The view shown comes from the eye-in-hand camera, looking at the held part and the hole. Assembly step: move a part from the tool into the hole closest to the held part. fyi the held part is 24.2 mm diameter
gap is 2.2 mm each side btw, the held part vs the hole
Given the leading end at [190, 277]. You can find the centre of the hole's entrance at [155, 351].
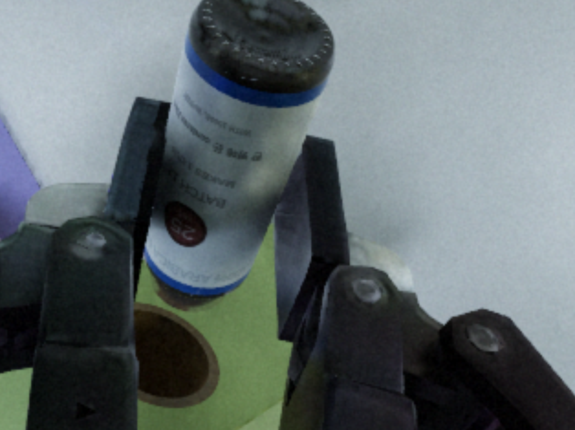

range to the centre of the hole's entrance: 17.8 cm
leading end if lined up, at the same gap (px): [197, 279]
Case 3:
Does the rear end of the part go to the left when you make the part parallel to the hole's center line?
no
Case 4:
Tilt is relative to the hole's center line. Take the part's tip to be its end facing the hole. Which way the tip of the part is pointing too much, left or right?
It points too much to the right.
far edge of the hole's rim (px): [173, 320]
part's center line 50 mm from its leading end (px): [239, 118]
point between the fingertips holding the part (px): [221, 153]
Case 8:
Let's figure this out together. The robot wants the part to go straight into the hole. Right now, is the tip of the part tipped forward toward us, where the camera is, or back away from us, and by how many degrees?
Back away from us, 22 degrees.
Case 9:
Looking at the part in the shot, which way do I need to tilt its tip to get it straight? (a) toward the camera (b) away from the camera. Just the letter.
a
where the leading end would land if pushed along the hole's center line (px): [149, 350]
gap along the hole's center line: 24 mm
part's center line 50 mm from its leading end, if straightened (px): [295, 92]
